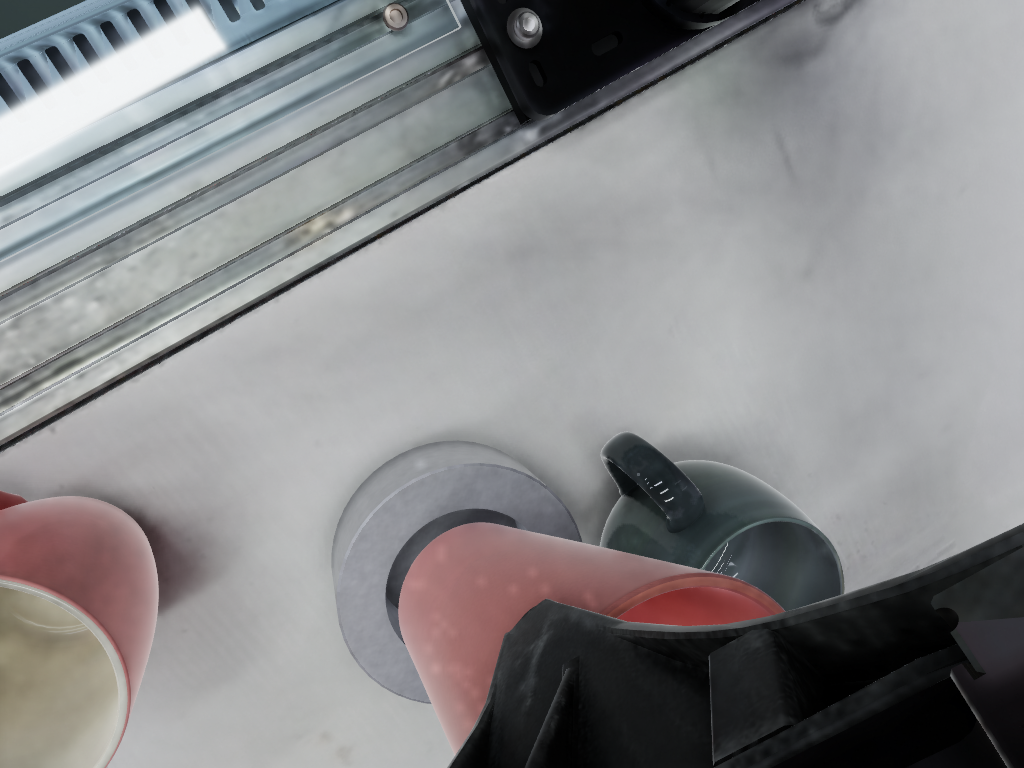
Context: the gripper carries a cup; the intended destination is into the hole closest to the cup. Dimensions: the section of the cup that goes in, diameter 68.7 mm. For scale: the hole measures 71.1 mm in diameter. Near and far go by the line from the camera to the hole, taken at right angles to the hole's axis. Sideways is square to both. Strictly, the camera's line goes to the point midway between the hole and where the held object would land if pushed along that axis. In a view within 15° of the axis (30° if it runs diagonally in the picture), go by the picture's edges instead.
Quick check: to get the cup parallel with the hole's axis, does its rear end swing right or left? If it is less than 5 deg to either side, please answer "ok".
left
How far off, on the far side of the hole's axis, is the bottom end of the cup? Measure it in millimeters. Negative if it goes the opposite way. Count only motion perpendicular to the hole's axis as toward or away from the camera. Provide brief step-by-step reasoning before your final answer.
Leading end at (472, 598), hole at (468, 587)
Gap along the axis ≈ 25.5 mm
Pushed straight in, it lands at (457, 571)
Its miss has a component of 18.9 px toward the camera
Scale that way ≈ 2.08 px/mm
Offset = 18.9 / 2.08 = 9.1 mm
So: -9.1
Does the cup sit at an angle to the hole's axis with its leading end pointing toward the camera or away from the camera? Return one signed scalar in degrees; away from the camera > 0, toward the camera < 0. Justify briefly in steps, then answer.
Leading end at (472, 598)
30 mm back along its center line: (503, 623)
If it were straight, that would be at (492, 636)
The difference has a component of 5.0 px toward the camera
At about 2.46 px/mm, that's 5.0 / 2.46 = 2.0 mm
Its rear end leans asin(2.0 / 30) = 4° that way, so its leading end points away from the camera
So: +4
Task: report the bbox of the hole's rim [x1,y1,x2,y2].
[385, 508, 545, 663]
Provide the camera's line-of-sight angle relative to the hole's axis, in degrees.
29
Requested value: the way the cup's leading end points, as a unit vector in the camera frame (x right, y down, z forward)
[-0.42, -0.02, 0.91]
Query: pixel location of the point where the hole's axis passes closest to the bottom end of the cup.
(483, 615)
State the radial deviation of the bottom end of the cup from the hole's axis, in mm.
9.1
